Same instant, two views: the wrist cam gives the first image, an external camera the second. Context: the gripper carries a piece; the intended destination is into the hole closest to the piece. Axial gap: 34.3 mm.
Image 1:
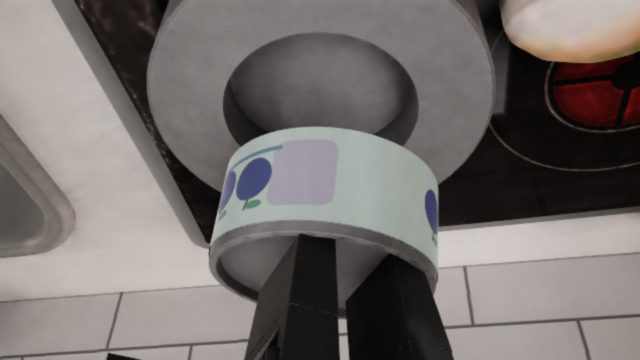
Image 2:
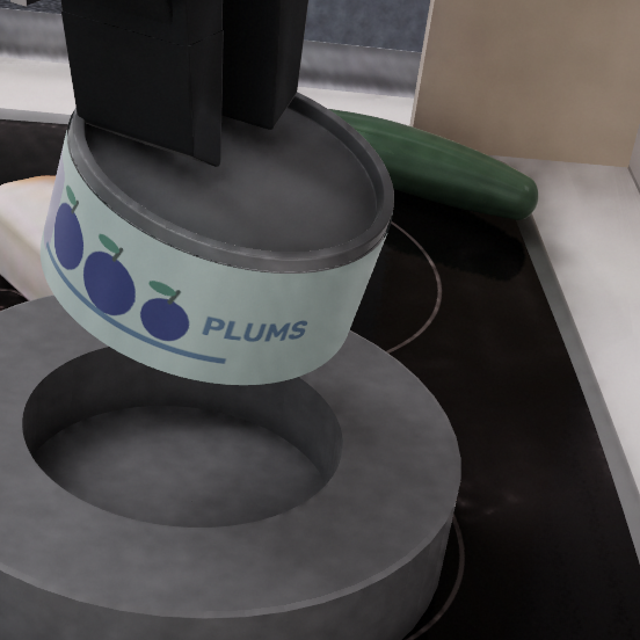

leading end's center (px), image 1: (331, 189)
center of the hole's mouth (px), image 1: (320, 115)
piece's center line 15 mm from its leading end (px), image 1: (326, 234)
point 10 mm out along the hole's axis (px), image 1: (320, 135)
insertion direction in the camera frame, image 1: [0.02, -0.75, 0.66]
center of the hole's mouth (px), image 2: (184, 426)
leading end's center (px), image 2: (199, 276)
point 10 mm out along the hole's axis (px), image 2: (188, 387)
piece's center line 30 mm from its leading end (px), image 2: (237, 154)
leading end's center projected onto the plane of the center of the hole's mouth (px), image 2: (185, 416)
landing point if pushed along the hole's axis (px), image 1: (331, 113)
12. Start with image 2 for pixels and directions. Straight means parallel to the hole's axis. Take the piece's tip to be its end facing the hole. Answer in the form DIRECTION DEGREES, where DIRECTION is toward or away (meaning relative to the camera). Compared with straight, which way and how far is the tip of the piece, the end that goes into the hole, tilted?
away 6
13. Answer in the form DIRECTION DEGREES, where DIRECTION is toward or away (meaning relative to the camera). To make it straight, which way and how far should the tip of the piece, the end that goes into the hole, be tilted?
toward 6
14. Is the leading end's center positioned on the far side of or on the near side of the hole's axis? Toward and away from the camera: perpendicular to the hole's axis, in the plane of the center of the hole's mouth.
far side
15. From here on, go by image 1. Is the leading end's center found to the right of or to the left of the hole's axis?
right
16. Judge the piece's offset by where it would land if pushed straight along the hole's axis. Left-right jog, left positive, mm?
4 mm
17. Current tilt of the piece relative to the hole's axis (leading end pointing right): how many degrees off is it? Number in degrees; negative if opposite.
5
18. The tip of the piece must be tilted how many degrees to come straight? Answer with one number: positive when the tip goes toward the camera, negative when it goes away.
-10°
